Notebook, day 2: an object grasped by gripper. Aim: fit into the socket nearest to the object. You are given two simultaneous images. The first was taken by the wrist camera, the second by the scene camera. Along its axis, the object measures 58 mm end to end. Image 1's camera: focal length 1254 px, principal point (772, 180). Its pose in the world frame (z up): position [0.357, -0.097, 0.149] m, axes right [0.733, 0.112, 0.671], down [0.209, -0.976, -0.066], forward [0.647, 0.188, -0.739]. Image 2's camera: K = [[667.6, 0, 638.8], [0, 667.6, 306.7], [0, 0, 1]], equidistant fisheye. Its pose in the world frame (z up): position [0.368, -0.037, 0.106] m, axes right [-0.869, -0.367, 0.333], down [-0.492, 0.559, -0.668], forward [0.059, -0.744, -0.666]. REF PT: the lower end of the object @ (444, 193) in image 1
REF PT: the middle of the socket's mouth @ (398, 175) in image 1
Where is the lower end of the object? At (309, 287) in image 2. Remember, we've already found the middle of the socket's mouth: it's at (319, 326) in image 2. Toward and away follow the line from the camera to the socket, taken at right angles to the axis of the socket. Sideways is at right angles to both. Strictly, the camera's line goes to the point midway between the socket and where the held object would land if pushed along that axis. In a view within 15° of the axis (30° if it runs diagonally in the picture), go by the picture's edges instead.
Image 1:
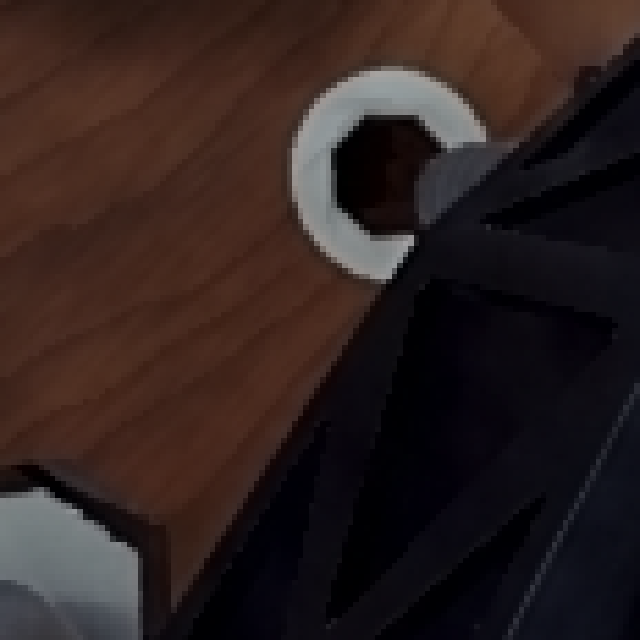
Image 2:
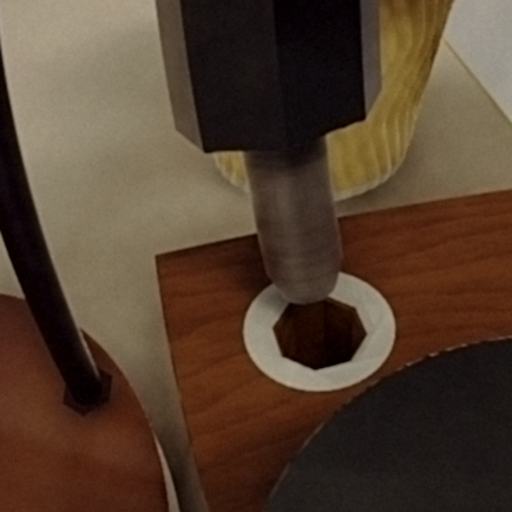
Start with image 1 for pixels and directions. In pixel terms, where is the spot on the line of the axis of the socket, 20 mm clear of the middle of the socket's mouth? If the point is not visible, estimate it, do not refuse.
(508, 158)

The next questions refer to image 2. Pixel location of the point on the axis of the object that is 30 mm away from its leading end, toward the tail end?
(273, 57)

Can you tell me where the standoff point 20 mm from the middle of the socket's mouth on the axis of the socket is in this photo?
(319, 204)

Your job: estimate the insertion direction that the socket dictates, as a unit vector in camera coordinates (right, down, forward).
[-0.33, 0.67, 0.67]

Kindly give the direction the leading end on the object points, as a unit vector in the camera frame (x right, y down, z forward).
[-0.12, 0.79, 0.61]

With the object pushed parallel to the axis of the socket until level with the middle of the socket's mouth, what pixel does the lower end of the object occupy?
(310, 308)

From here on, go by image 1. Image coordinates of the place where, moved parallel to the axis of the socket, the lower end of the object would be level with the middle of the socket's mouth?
(424, 196)

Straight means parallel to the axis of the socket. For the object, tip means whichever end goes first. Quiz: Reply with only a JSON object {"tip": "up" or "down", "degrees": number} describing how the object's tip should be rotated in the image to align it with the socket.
{"tip": "down", "degrees": 6.4}

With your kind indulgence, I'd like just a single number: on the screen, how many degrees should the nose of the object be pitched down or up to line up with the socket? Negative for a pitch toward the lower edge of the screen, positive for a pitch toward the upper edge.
-6.4°

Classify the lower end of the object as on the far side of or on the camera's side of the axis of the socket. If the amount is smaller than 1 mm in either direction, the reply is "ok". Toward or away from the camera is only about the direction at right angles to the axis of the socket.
Far side

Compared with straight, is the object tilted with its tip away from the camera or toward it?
It's tilted with its tip toward the camera.

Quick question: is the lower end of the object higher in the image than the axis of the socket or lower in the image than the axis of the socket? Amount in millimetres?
Lower, 2 mm
